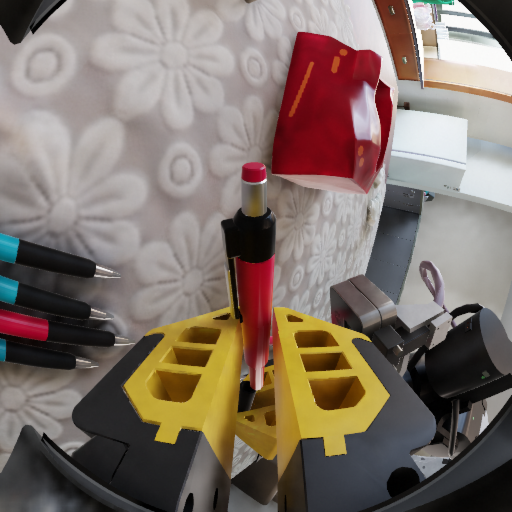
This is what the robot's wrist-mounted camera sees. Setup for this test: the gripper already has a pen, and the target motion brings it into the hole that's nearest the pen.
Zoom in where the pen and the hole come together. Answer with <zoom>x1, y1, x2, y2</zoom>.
<zoom>220, 340, 320, 440</zoom>
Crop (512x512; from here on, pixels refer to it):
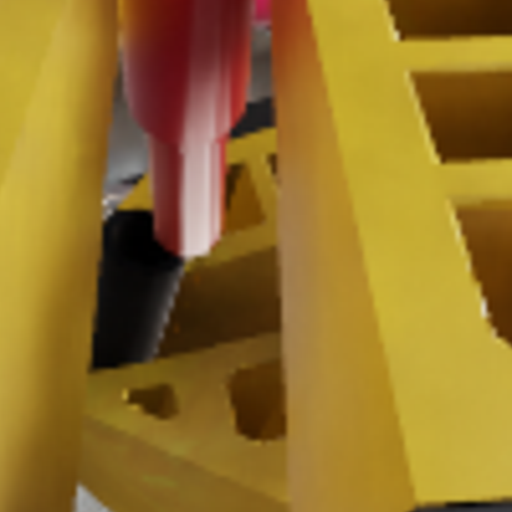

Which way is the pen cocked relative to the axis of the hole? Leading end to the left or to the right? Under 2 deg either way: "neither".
right

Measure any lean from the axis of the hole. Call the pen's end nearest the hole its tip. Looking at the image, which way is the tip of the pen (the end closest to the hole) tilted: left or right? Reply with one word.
right

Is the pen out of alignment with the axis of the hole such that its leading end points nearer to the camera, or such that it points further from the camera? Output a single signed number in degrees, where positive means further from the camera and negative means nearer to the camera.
21

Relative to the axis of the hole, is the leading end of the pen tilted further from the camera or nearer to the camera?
further

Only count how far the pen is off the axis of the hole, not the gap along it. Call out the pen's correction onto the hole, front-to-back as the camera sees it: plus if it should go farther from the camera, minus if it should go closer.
+1.9 mm

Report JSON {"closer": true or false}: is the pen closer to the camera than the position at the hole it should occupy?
{"closer": true}

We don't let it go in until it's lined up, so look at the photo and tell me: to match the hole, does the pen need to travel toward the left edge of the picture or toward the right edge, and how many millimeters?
Toward the left edge, 4.2 mm

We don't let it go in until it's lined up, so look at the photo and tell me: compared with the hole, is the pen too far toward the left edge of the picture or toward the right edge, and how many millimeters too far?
Toward the right edge, 4.2 mm
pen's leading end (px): (188, 225)
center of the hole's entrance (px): (145, 239)
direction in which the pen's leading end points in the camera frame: [0.01, 0.75, 0.66]
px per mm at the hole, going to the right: 8.7

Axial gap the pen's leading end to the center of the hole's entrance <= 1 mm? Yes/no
no
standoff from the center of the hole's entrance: 6.7 mm
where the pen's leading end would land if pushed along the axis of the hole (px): (177, 260)
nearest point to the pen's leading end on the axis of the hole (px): (155, 204)
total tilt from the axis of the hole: 22 deg
